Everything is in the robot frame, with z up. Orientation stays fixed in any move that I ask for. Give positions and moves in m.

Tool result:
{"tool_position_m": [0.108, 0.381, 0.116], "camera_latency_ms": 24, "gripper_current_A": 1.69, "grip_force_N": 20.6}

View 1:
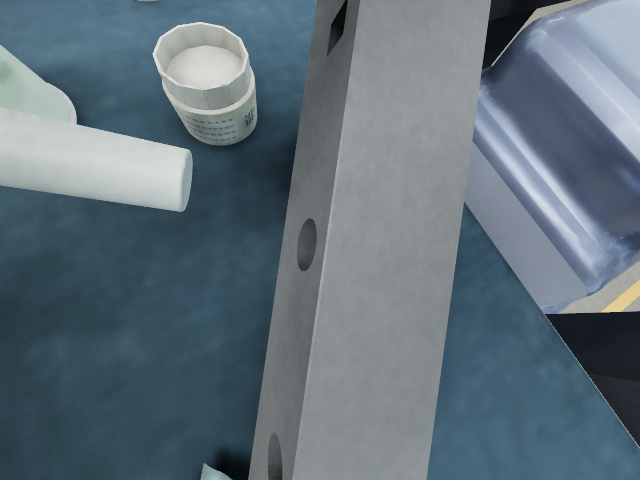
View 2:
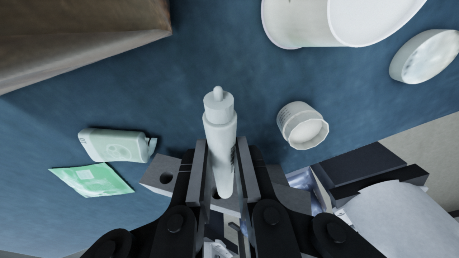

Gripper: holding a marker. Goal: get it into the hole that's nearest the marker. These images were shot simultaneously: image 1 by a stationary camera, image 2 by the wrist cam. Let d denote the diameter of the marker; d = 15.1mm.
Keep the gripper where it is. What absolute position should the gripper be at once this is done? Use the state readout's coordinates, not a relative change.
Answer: [0.108, 0.381, 0.116]
